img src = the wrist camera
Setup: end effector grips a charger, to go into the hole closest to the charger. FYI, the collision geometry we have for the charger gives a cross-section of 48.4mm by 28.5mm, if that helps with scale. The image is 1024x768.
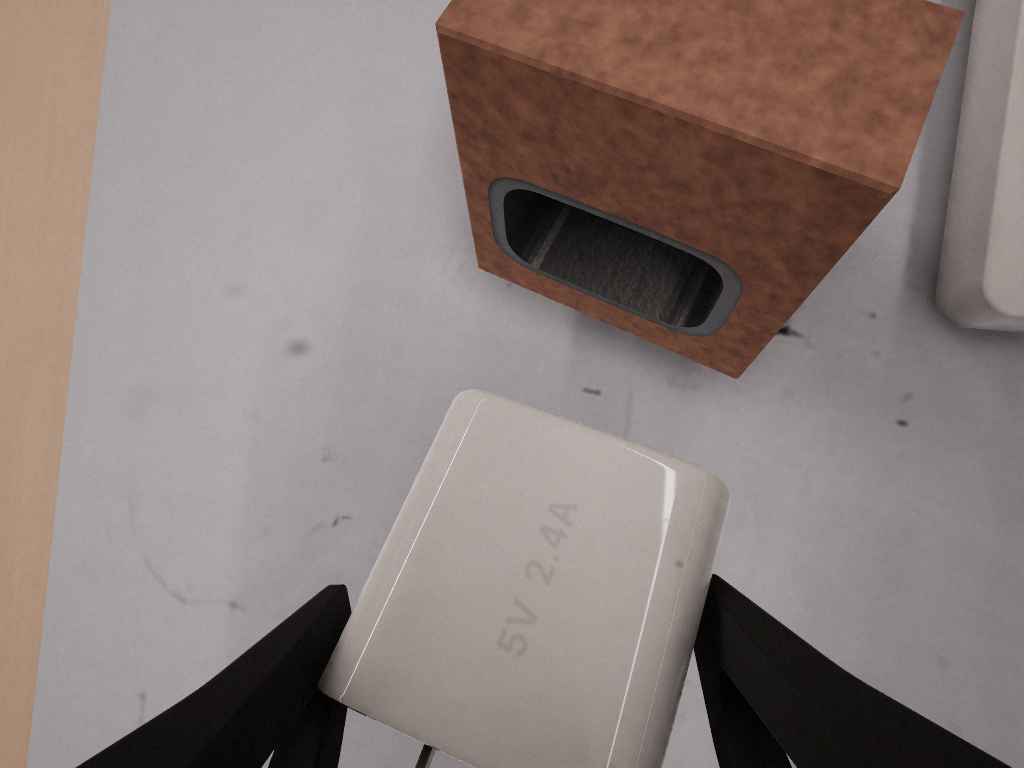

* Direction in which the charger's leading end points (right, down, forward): [0.37, -0.84, 0.40]
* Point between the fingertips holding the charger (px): (521, 608)
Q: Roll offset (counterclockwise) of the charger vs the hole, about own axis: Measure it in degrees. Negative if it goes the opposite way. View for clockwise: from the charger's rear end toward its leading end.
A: 2
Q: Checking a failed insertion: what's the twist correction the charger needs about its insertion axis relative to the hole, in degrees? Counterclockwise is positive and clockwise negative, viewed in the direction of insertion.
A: -2°
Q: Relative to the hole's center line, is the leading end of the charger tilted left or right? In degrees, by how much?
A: Left, 5°
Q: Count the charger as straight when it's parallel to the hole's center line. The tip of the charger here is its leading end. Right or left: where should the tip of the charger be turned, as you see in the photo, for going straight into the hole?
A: right
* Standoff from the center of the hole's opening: 46.0 mm
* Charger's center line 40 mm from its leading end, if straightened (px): (480, 674)
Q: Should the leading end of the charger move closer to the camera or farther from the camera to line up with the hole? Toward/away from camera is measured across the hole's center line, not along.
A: Farther
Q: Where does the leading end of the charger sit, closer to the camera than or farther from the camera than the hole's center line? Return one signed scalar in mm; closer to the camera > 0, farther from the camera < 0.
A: 17.9
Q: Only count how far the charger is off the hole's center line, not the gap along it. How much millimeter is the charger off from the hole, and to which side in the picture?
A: 13.4 mm to the right
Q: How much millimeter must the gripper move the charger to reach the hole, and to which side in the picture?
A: 13.4 mm to the left
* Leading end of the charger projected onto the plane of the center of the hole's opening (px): (684, 248)
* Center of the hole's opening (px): (605, 262)
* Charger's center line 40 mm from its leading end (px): (501, 686)
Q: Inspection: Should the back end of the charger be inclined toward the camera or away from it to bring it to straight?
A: The back end should be inclined 6° away from the camera.
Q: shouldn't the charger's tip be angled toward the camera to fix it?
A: yes
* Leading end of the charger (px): (586, 452)
